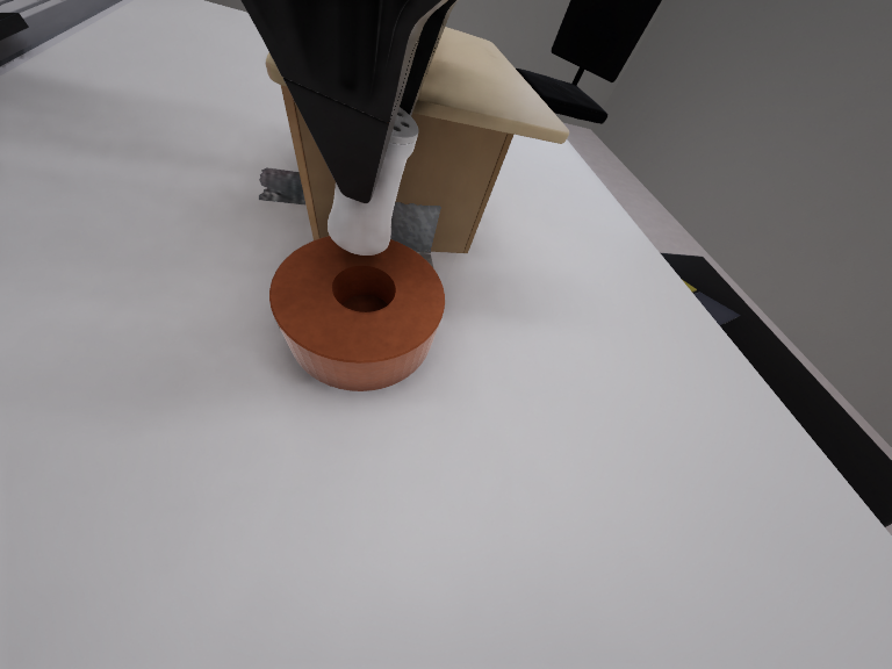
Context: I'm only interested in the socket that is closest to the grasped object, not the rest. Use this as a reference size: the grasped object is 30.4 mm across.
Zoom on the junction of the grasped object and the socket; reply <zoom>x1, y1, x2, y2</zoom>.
<zoom>270, 170, 450, 350</zoom>
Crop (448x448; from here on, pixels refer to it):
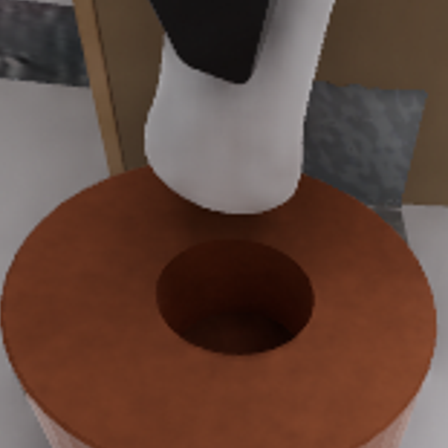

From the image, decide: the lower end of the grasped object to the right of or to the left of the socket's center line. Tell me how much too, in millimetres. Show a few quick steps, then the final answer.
Lower end at [224, 164], socket at [237, 293]
Gap along the axis ≈ 14.8 mm
Pushed straight in, it lands at [226, 218]
Its miss has a component of 9.0 px to the left
Scale that way ≈ 4.8 px/mm
Offset = 9.0 / 4.8 = 1.9 mm
=> 1.9 mm left

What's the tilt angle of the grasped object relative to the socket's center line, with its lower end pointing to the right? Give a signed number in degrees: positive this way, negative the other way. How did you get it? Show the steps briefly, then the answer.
Lower end at [224, 164]
10 mm back along its center line: [230, 123]
If it were straight, that would be at [222, 122]
The difference has a component of 8.2 px to the right
At about 5.38 px/mm, that's 8.2 / 5.38 = 1.5 mm
Its top leans asin(1.5 / 10) = 9° that way, so its lower end points to the left
=> -9

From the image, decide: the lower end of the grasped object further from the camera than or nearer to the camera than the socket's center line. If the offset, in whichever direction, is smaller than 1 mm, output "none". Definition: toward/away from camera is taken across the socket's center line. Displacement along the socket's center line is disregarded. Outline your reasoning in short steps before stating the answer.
Lower end at [224, 164], socket at [237, 293]
Gap along the axis ≈ 14.8 mm
Pushed straight in, it lands at [226, 218]
Its miss has a component of 74.8 px further from the camera
Scale that way ≈ 3.37 px/mm
Offset = 74.8 / 3.37 = 22.2 mm
=> Further
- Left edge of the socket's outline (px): [155, 292]
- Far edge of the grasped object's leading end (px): [223, 117]
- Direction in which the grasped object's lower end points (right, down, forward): [-0.38, 0.51, 0.77]
